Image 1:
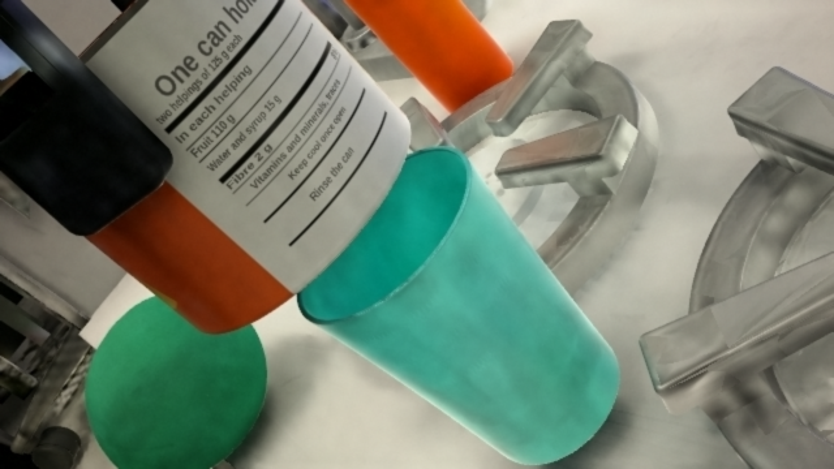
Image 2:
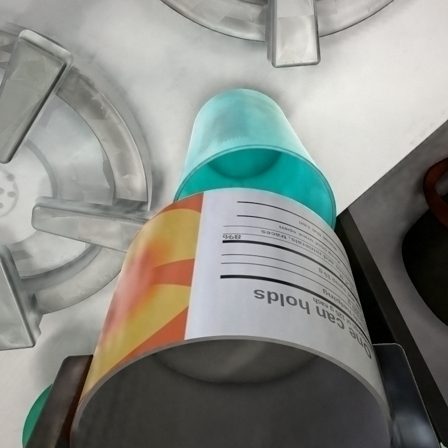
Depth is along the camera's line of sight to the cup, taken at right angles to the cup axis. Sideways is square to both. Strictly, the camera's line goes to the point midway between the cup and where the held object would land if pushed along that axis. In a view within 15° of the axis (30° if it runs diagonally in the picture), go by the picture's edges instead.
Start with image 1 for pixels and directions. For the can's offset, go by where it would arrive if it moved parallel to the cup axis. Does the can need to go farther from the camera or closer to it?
Closer to the camera, by 12.5 mm.

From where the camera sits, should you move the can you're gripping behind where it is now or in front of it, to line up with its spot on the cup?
In front

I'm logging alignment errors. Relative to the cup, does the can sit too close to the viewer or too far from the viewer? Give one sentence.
It sits too far from the viewer.

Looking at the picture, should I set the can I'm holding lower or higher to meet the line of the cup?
higher

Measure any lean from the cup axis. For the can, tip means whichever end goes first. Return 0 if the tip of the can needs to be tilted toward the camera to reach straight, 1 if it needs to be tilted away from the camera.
1

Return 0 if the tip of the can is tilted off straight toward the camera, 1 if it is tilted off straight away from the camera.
0
